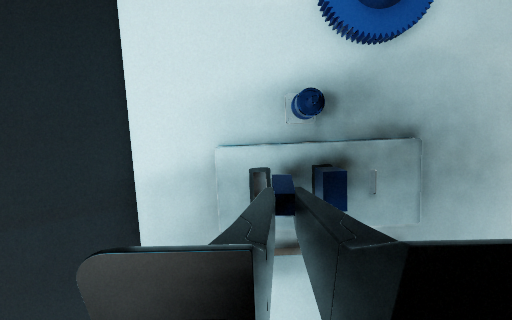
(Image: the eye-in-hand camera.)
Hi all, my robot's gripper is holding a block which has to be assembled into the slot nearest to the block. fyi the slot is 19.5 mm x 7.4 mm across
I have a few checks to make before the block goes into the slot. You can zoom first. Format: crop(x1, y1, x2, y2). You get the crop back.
crop(230, 140, 330, 240)
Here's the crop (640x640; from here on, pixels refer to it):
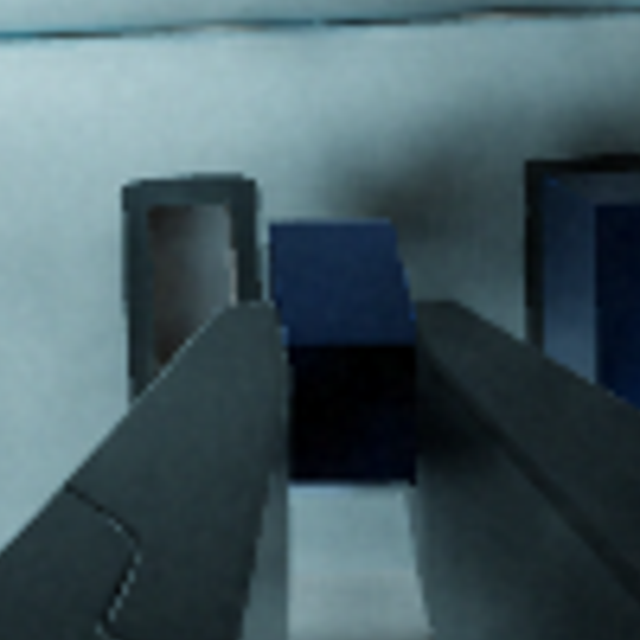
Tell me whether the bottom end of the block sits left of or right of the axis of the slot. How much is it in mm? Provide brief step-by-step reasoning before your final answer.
Leading end at (317, 326), slot at (194, 312)
Gap along the axis ≈ 6.6 mm
Pushed straight in, it lands at (309, 308)
Its miss has a component of 114.8 px right
Scale that way ≈ 11.24 px/mm
Offset = 114.8 / 11.24 = 10.2 mm
Final answer: right, 10.2 mm
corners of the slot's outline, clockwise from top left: (147, 206), (231, 202), (240, 417), (158, 421)
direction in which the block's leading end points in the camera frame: [0.01, -0.10, 1.00]
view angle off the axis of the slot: 13 degrees
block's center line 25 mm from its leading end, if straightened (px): (357, 411)
